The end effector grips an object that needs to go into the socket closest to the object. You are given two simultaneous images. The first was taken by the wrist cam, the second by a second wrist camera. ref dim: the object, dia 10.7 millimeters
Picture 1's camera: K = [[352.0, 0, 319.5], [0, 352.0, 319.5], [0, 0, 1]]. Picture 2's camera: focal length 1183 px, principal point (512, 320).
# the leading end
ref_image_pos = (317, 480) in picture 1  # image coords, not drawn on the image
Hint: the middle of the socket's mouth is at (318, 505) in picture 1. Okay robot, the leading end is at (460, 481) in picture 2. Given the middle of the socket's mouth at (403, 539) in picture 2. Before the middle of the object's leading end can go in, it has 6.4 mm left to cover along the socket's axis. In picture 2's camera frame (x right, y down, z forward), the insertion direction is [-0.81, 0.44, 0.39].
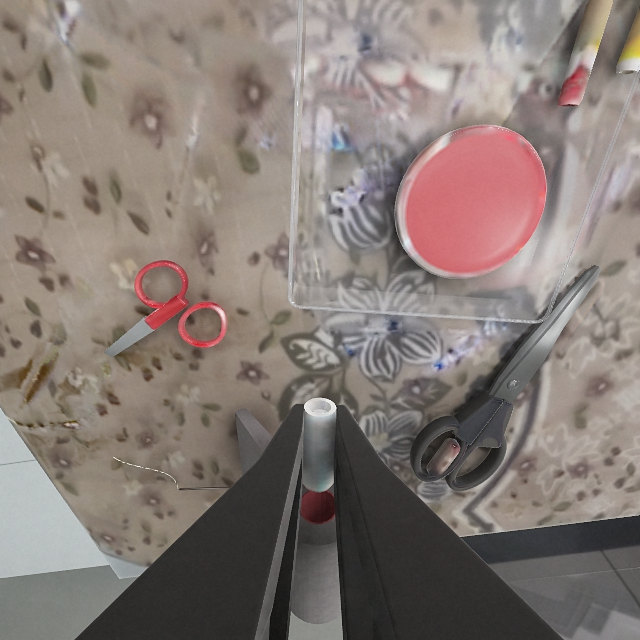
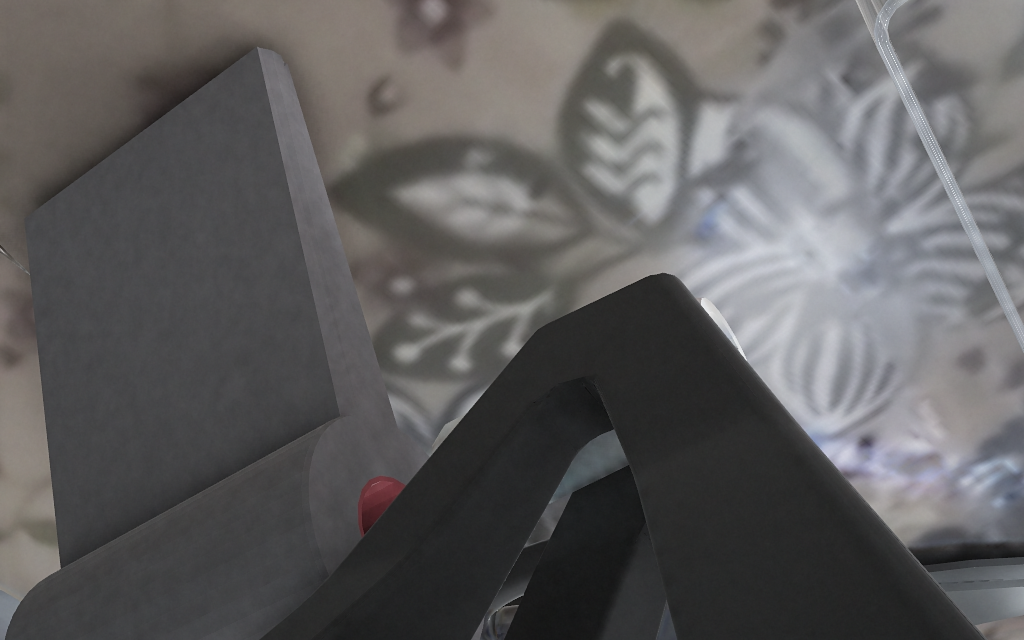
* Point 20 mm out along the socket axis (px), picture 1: (318, 458)
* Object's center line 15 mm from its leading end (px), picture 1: (318, 443)
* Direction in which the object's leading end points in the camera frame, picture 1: [-0.03, 0.93, 0.37]
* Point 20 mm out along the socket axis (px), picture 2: (582, 452)
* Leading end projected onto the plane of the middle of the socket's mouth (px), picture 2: (408, 508)
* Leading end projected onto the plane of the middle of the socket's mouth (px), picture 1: (317, 494)
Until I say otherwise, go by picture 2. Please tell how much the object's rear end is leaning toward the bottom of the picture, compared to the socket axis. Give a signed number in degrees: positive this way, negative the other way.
-1
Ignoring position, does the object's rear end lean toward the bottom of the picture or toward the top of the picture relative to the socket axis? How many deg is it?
1° up
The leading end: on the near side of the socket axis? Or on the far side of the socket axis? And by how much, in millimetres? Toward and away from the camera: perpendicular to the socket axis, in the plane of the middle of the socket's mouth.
3 mm to the far side
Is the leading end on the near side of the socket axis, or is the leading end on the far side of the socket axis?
Far side
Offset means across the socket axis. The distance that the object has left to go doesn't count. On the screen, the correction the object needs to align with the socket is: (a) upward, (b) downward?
(b) downward
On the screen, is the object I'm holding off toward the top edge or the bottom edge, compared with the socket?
top
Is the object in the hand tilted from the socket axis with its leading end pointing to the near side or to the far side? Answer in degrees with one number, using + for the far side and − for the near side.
-3
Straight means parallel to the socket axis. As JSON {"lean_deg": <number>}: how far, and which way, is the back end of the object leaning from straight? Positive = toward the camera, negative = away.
{"lean_deg": -3}
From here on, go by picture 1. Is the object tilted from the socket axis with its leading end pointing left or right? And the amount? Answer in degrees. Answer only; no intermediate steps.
1° left
